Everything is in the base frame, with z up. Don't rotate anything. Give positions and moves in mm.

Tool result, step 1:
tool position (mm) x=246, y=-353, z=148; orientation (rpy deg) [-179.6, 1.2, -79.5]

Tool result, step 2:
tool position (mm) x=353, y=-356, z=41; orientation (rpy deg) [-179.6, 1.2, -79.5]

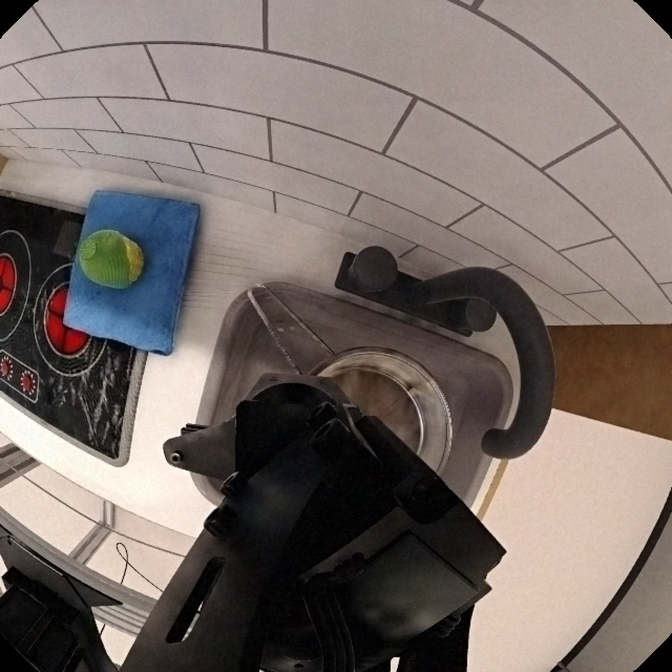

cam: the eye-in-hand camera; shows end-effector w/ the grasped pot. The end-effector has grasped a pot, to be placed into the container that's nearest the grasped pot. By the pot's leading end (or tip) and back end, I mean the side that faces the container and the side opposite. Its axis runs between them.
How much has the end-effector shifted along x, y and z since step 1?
x=107, y=-3, z=-107

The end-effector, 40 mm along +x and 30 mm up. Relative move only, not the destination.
x=40, y=0, z=30
